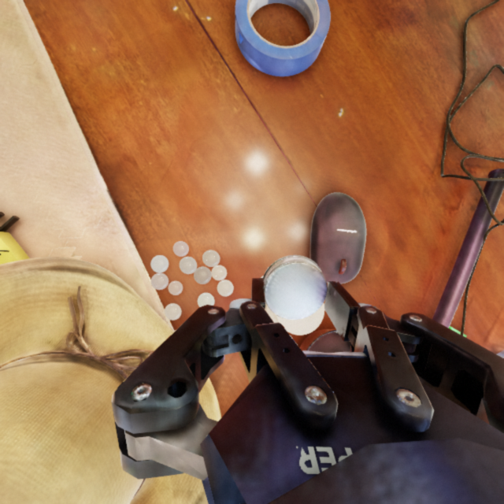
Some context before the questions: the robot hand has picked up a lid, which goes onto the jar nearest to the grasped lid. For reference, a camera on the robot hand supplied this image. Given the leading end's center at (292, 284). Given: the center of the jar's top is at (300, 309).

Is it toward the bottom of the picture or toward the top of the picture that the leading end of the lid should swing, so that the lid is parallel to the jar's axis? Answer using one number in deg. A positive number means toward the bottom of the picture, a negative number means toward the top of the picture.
19

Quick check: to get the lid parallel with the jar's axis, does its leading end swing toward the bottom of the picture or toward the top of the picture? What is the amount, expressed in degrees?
down, 19 degrees

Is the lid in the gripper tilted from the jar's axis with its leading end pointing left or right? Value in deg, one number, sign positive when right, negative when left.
3

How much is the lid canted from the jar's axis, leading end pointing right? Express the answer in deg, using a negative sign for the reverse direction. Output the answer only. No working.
3

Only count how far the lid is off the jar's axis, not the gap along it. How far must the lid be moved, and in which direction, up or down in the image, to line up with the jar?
20.5 mm down

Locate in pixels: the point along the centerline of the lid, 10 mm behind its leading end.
(295, 291)

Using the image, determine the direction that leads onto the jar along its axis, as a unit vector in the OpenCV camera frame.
[-0.08, 0.03, 1.00]

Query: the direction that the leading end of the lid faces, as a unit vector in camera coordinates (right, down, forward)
[-0.02, -0.31, 0.95]

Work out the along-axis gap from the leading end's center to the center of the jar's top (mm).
13.6 mm

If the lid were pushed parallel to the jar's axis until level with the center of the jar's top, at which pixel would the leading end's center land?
(288, 282)

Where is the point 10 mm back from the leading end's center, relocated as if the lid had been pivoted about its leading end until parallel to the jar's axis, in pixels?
(296, 286)

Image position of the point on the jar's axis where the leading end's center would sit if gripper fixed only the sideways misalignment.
(305, 313)
